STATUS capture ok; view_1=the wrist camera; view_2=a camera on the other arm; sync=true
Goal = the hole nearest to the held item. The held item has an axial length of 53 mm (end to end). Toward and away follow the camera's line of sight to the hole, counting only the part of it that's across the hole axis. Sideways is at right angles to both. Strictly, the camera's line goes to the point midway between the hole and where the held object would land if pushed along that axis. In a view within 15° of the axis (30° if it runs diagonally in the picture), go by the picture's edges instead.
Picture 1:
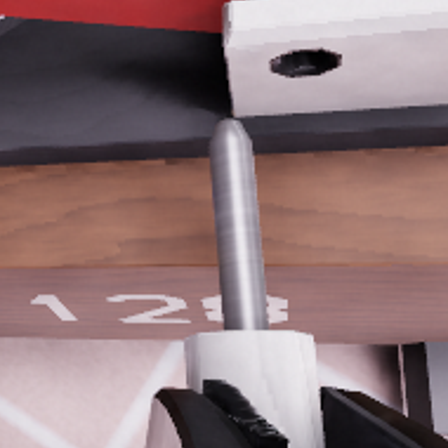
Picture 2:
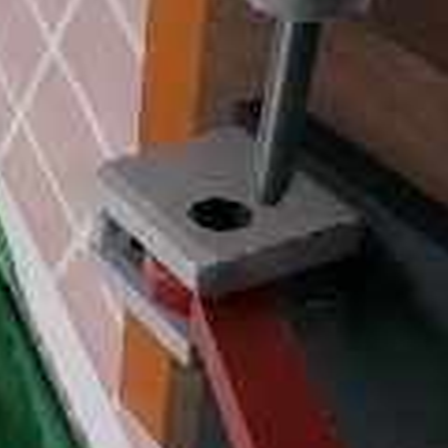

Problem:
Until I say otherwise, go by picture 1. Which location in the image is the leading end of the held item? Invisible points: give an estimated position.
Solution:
(228, 121)
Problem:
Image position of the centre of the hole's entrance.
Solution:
(304, 63)
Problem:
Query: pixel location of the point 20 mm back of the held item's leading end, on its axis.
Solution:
(242, 283)
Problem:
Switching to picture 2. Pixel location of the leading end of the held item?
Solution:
(267, 202)
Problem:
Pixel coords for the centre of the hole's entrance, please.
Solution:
(220, 215)
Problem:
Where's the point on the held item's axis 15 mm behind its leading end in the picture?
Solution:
(287, 91)
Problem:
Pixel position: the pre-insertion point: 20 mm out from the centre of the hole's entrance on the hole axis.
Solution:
(237, 79)
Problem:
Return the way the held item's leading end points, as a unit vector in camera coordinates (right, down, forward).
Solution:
[-0.02, 0.86, 0.51]
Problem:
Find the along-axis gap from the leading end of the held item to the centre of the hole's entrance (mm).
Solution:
7
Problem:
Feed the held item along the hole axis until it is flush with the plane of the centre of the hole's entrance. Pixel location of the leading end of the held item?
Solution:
(260, 250)
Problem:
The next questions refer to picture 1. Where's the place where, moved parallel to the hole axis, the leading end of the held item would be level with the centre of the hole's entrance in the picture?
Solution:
(226, 68)
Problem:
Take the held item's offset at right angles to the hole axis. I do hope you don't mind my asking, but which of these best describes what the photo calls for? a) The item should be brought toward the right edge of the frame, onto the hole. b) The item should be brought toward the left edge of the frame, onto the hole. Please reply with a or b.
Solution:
a
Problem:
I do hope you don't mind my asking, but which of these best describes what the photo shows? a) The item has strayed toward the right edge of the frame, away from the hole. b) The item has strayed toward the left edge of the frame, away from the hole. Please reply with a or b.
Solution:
b
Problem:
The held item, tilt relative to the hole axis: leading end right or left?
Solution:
Left
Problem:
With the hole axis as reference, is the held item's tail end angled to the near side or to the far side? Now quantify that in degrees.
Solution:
5 degrees to the far side
